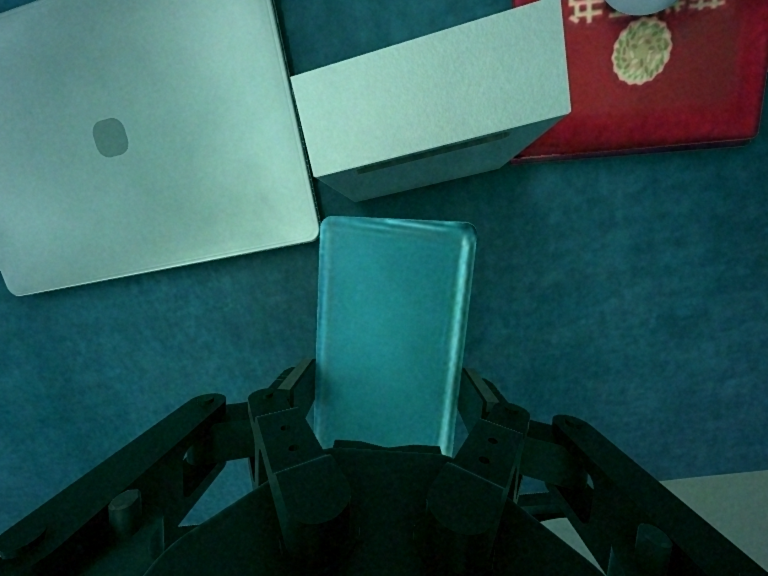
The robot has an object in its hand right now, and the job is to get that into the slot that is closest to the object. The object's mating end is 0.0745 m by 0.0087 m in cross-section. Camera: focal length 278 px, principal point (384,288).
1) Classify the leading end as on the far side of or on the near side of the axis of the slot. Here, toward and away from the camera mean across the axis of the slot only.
Near side
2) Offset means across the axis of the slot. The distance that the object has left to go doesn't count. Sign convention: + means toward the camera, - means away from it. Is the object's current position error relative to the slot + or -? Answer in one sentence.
The error is +.
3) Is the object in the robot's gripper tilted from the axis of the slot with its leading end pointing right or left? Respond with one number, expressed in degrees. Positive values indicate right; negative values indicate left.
13
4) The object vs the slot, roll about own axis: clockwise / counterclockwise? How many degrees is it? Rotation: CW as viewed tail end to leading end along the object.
5° clockwise
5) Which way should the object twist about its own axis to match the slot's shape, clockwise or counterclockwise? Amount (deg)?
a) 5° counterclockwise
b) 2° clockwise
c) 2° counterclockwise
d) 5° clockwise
a
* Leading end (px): (397,217)
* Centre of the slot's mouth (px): (429,154)
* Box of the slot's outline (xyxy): [353, 131, 511, 174]
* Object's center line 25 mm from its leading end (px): (395,271)
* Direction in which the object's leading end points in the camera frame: [0.03, -0.99, -0.17]
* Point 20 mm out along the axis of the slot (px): (436,196)
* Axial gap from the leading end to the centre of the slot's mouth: 26.9 mm
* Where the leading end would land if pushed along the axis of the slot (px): (385,157)
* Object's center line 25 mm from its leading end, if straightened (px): (407,270)
